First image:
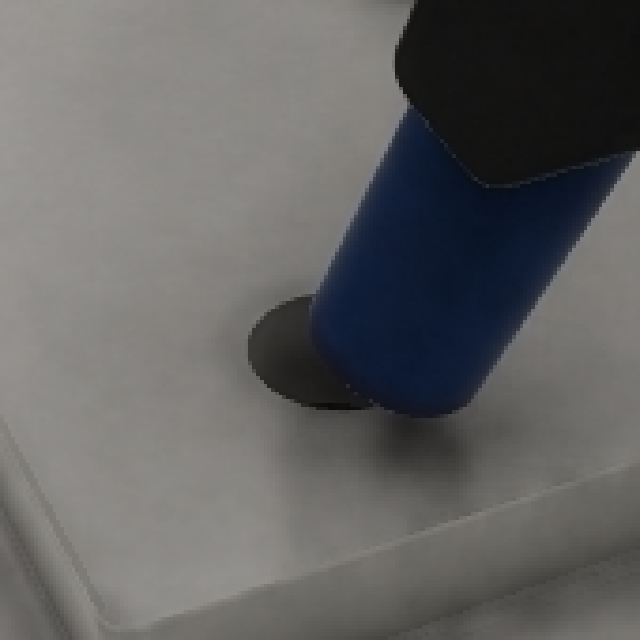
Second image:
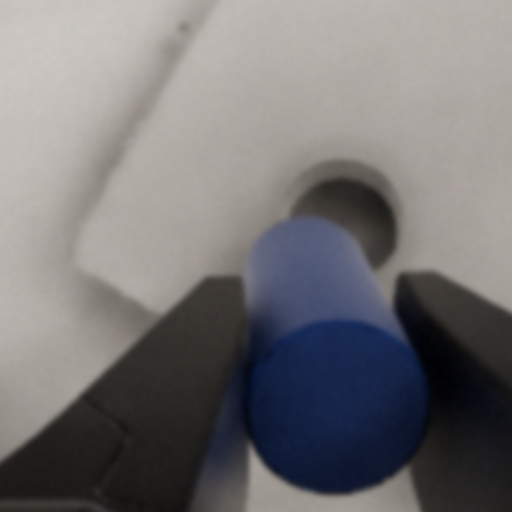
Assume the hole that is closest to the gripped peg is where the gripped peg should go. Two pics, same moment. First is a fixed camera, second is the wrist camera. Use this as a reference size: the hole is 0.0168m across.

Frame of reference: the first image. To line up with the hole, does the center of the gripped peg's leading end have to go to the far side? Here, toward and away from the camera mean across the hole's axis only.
yes
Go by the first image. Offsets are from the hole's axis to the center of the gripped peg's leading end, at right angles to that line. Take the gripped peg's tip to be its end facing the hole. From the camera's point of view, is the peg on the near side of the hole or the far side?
The near side.
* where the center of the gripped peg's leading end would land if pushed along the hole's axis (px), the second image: (307, 281)
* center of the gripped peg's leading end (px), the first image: (394, 347)
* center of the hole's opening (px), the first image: (339, 348)
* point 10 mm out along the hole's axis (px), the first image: (343, 257)
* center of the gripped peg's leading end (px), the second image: (305, 275)
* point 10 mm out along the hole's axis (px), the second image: (341, 207)
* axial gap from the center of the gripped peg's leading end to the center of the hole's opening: 7 mm
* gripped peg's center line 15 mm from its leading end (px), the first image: (470, 218)
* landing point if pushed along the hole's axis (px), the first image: (389, 413)
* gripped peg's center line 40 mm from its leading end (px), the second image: (331, 376)
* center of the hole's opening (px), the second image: (341, 219)
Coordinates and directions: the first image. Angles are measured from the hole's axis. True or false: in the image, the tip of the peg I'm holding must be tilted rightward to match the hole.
True
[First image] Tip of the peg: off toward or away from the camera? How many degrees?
Away, 5.7°
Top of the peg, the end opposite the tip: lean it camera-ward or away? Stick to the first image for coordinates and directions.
Away
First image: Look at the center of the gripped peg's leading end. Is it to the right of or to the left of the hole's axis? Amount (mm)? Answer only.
right, 5 mm
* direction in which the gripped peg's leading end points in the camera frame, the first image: [-0.37, 0.49, 0.79]
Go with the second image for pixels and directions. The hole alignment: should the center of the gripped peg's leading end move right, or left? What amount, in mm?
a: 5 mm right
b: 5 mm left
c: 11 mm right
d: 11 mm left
a
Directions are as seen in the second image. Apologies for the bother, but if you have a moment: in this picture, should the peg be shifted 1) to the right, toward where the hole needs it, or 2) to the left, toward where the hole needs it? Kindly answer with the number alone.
1
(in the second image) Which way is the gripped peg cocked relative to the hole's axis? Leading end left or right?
left
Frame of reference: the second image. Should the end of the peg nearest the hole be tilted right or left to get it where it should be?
right
